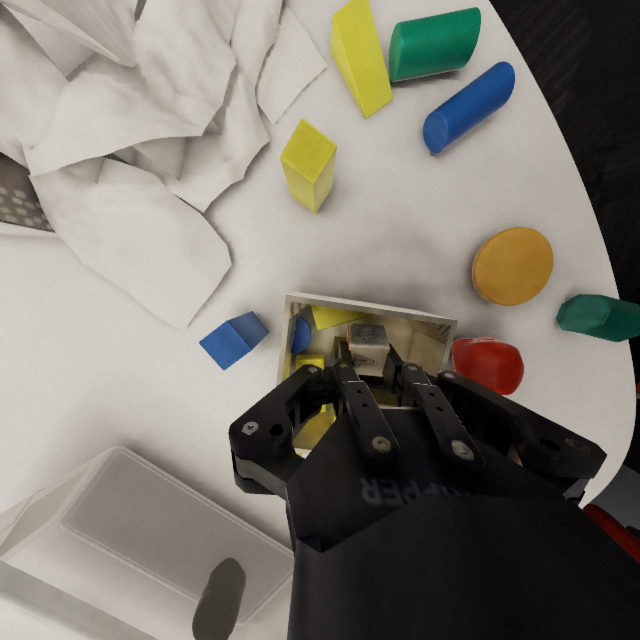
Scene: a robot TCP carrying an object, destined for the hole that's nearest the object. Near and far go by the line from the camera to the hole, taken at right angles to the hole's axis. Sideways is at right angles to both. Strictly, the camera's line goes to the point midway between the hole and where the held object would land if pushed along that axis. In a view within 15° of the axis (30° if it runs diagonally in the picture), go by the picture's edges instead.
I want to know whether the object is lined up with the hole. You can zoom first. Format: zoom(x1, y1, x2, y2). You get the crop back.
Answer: zoom(310, 310, 410, 410)
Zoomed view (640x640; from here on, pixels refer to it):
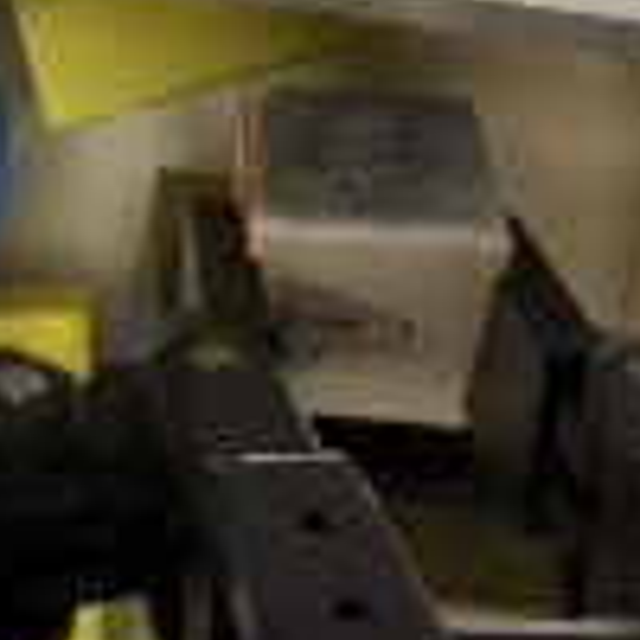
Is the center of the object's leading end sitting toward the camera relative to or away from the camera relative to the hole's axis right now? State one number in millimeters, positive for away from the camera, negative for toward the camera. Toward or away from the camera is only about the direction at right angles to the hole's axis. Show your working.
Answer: Leading end at (336, 335), hole at (329, 359)
Gap along the axis ≈ 4.7 mm
Pushed straight in, it lands at (327, 355)
Its miss has a component of 2.6 px away from the camera
Scale that way ≈ 5.85 px/mm
Offset = 2.6 / 5.85 = 0.4 mm
So: 0.4
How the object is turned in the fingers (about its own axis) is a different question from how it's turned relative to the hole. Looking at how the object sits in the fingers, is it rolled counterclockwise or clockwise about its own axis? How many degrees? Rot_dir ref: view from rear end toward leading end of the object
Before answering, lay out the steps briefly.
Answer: Across its leading end, its midline runs from (225, 325) to (448, 344)
Square in the fingers, that would run from (225, 330) to (447, 339)
So it's rolled about 3° clockwise
So: Clockwise, 3°
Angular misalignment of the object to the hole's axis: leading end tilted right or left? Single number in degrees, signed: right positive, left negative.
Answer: 9
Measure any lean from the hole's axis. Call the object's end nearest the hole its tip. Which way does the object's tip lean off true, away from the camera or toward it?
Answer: Toward
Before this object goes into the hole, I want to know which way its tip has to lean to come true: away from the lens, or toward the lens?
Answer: Away from the lens
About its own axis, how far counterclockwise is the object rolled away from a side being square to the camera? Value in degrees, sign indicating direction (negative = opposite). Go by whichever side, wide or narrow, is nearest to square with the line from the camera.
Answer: 11
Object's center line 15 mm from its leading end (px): (351, 248)
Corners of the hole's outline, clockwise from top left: (209, 250), (430, 275), (467, 483), (213, 455)
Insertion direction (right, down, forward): [-0.10, 0.73, 0.68]
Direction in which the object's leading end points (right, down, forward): [-0.02, 0.84, 0.54]
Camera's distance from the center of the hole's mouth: 18.5 cm
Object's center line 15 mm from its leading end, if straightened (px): (365, 264)
